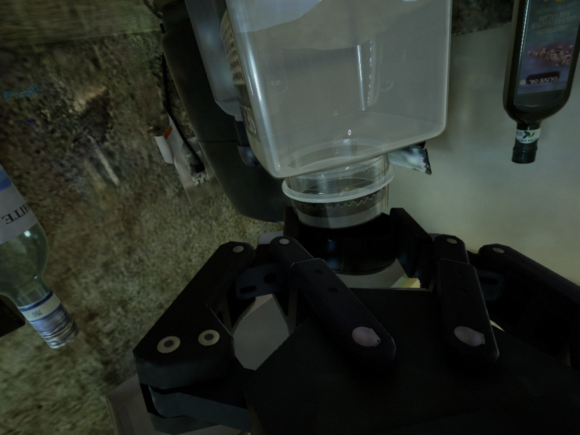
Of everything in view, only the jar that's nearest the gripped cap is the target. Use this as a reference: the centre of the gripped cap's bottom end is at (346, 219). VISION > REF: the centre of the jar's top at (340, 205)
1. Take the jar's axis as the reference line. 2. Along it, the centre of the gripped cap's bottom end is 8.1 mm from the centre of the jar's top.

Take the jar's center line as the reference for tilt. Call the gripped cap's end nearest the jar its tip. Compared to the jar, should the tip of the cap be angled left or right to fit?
Left.
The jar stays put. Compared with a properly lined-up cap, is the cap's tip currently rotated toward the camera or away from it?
The tip is rotated 10° away from the camera.
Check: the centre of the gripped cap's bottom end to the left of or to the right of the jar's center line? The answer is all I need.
Right
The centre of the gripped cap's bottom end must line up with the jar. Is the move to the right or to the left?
Left
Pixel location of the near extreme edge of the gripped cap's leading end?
(352, 238)
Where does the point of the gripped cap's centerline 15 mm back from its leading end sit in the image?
(344, 244)
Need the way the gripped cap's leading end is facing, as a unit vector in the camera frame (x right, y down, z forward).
[0.02, -0.95, -0.32]
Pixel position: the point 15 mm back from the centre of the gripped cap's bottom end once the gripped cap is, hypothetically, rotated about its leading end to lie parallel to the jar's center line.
(349, 242)
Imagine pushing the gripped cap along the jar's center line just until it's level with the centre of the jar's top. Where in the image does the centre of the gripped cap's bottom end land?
(345, 205)
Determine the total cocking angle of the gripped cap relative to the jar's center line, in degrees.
15 degrees
